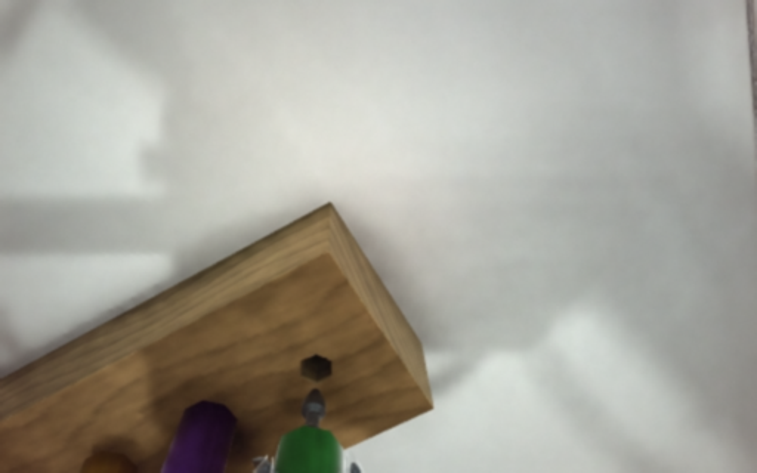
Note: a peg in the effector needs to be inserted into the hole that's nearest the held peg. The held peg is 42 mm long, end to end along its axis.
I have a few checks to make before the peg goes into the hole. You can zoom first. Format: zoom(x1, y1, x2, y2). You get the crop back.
zoom(210, 303, 380, 473)
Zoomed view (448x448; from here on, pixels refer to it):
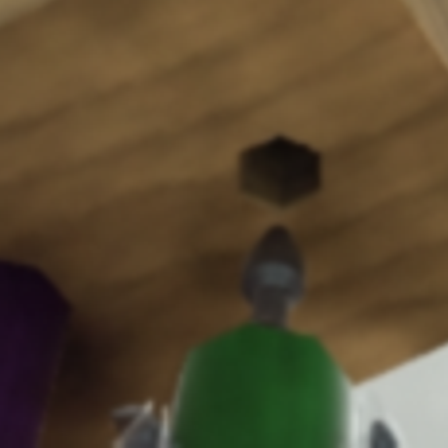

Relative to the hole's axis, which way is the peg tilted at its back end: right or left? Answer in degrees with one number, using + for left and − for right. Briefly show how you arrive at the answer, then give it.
Leading end at (278,232)
10 mm back along its center line: (269,325)
If it were straight, that would be at (272,326)
The difference has a component of 3.5 px left
At about 14.37 px/mm, that's 3.5 / 14.37 = 0.2 mm
Its back end leans asin(0.2 / 10) = 1° that way, so its leading end points right
=> 1

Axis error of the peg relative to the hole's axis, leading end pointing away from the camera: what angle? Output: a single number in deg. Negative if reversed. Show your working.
Leading end at (278,232)
10 mm back along its center line: (269,325)
If it were straight, that would be at (272,326)
The difference has a component of 0.5 px towards the camera
At about 11.03 px/mm, that's 0.5 / 11.03 = 0.0 mm
Its back end leans asin(0.0 / 10) = 0° that way
=> 0

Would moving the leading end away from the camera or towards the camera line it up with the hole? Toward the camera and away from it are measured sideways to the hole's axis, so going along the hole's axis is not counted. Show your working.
Leading end at (278,232), hole at (280,174)
Gap along the axis ≈ 4.1 mm
Pushed straight in, it lands at (280,197)
Its miss has a component of 23.8 px away from the camera
Scale that way ≈ 10.44 px/mm
Offset = 23.8 / 10.44 = 2.3 mm
=> towards

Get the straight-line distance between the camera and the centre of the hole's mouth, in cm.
13.0 cm

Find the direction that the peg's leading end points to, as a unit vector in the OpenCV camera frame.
[-0.03, -0.43, 0.90]
